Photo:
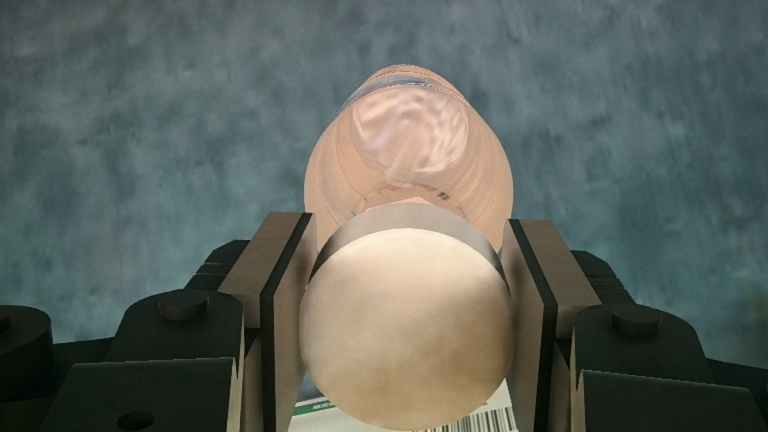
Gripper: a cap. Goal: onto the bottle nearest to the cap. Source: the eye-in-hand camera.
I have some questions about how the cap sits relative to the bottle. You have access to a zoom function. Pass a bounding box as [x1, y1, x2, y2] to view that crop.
[180, 72, 540, 432]
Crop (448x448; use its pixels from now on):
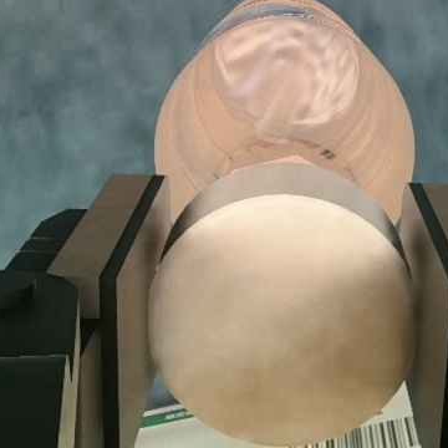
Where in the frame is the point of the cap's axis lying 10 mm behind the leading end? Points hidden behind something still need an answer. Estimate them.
[282, 314]
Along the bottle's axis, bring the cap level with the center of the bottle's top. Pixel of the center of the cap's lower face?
[283, 226]
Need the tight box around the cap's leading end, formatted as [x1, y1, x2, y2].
[161, 162, 407, 391]
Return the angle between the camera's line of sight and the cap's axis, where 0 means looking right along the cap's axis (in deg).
22
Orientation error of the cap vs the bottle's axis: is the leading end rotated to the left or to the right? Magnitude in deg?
0 degrees
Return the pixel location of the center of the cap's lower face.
[283, 281]
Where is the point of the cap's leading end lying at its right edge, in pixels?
[407, 282]
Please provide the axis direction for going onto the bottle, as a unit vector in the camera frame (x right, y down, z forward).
[0.03, -0.23, 0.97]
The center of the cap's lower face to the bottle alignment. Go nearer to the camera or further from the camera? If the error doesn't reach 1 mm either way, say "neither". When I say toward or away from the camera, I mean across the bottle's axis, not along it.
further
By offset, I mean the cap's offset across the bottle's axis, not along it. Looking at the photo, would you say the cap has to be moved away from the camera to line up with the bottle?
Yes
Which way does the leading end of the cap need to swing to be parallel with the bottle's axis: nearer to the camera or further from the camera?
further
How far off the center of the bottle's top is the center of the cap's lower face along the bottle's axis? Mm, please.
24.5 mm
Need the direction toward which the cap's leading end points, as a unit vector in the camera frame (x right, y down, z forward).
[0.03, -0.28, 0.96]
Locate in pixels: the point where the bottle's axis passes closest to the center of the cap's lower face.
[283, 293]
